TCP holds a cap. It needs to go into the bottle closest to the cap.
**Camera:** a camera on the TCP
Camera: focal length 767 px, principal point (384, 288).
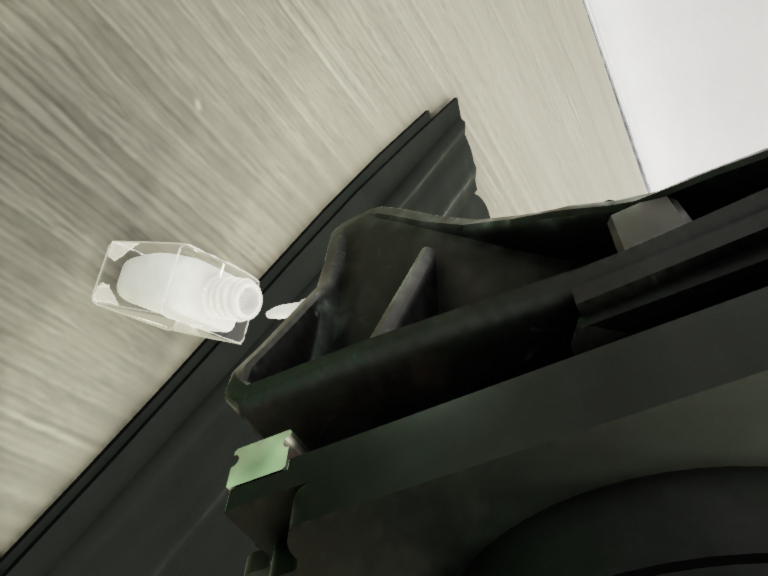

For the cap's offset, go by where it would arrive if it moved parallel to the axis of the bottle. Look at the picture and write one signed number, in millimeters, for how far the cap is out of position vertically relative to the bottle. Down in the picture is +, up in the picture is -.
+3 mm
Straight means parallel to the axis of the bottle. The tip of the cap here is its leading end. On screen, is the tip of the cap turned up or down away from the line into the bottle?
down
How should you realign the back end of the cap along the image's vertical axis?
Tilt it down
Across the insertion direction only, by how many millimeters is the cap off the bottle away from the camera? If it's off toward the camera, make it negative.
+3 mm
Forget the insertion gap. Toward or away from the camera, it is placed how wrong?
Too far away from the camera
